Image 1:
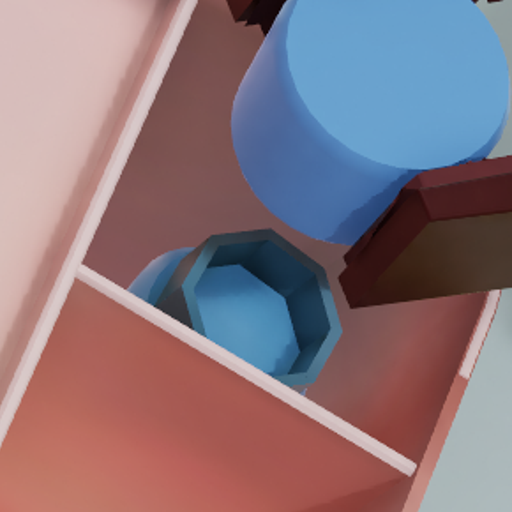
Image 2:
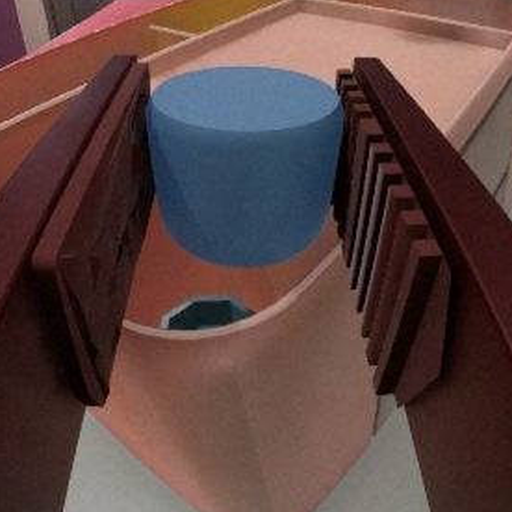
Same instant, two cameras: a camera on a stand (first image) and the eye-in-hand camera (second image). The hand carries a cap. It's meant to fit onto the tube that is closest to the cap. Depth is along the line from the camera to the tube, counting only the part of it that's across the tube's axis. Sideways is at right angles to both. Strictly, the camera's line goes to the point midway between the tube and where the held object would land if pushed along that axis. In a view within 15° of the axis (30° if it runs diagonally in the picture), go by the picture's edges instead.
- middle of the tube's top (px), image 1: (262, 308)
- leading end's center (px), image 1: (334, 149)
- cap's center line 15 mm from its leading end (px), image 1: (379, 88)
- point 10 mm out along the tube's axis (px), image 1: (300, 279)
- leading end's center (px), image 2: (244, 219)
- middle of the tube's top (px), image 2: (208, 332)
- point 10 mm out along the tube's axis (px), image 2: (199, 298)
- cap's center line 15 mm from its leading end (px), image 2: (245, 132)
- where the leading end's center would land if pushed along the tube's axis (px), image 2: (259, 326)
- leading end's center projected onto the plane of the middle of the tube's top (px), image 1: (231, 232)
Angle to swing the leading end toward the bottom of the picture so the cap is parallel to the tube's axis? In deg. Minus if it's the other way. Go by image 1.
-7.9
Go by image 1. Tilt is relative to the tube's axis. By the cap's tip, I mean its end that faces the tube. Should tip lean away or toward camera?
toward
